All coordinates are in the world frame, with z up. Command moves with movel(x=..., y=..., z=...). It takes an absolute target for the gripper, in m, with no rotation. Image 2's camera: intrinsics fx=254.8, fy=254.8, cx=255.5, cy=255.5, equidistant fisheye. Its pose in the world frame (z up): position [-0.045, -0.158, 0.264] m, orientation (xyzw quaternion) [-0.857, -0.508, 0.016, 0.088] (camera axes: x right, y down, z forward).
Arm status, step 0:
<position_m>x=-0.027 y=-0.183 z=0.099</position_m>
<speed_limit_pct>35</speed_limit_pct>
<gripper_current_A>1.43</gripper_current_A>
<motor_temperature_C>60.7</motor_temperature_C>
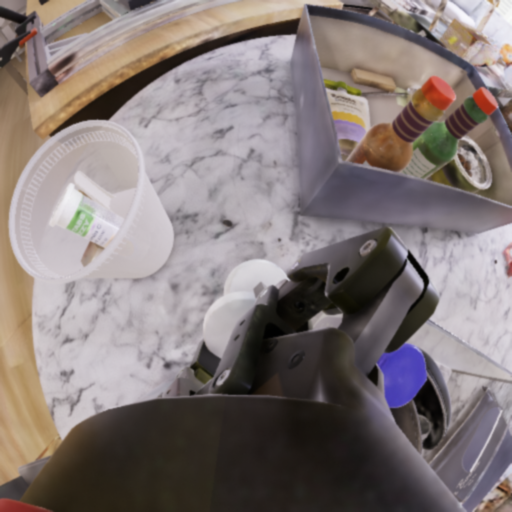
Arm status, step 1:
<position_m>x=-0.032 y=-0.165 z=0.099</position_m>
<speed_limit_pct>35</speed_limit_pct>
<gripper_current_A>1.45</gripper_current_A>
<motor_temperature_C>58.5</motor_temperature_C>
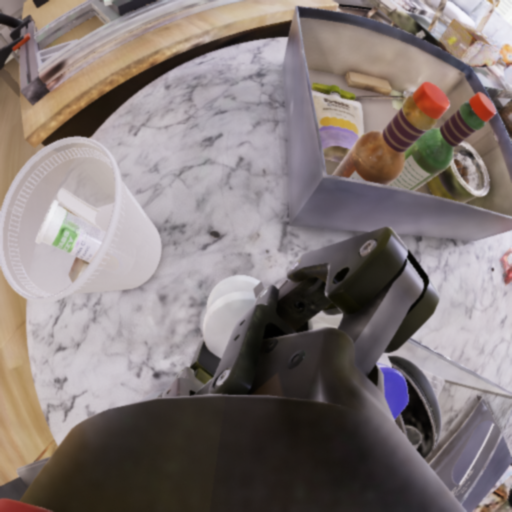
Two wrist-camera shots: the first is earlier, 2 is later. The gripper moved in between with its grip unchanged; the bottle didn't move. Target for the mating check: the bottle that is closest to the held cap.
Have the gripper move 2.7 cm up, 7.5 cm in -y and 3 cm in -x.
movel(x=-0.062, y=-0.240, z=0.126)

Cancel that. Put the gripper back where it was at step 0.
movel(x=-0.027, y=-0.183, z=0.099)

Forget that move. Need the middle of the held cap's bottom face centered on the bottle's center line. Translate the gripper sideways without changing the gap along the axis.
movel(x=-0.040, y=-0.161, z=0.099)
